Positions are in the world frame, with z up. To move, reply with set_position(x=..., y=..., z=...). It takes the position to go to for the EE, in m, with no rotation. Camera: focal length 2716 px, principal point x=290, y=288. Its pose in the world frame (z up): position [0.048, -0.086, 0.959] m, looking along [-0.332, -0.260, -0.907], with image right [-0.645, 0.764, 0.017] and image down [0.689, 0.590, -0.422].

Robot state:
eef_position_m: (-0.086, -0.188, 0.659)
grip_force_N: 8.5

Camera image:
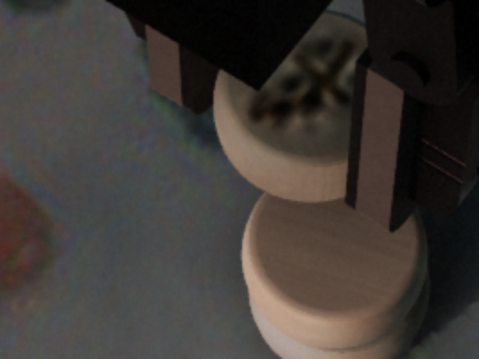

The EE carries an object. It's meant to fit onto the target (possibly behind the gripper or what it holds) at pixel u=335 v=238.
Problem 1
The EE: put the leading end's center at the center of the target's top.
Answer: set_position(x=-0.081, y=-0.179, z=0.645)

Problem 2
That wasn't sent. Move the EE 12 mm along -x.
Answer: set_position(x=-0.098, y=-0.188, z=0.659)
